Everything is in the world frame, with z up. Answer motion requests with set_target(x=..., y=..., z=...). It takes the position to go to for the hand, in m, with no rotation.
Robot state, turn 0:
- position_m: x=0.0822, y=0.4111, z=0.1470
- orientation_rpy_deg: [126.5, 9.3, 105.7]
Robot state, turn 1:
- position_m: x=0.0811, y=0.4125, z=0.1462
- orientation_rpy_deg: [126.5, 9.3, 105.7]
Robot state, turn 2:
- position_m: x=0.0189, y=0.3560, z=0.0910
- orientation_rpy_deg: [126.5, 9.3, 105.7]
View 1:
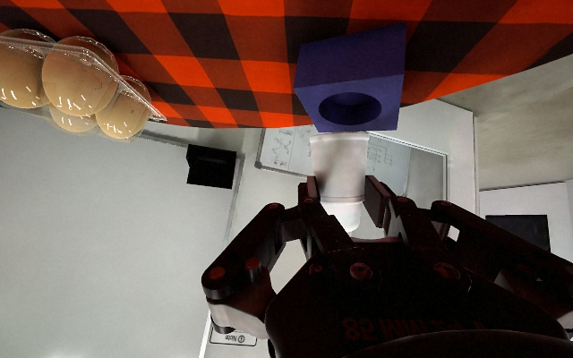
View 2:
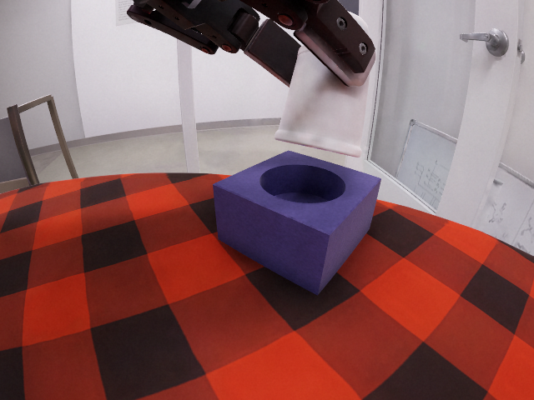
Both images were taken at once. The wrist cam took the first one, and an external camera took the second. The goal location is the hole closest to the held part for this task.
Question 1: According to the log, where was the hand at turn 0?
x=0.0822, y=0.4111, z=0.1470
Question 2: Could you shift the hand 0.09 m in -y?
set_target(x=0.0189, y=0.2660, z=0.0910)
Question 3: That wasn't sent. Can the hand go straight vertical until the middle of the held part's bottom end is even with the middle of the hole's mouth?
set_target(x=0.0189, y=0.3560, z=0.0716)
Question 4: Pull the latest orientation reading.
[126.5, 9.3, 105.7]
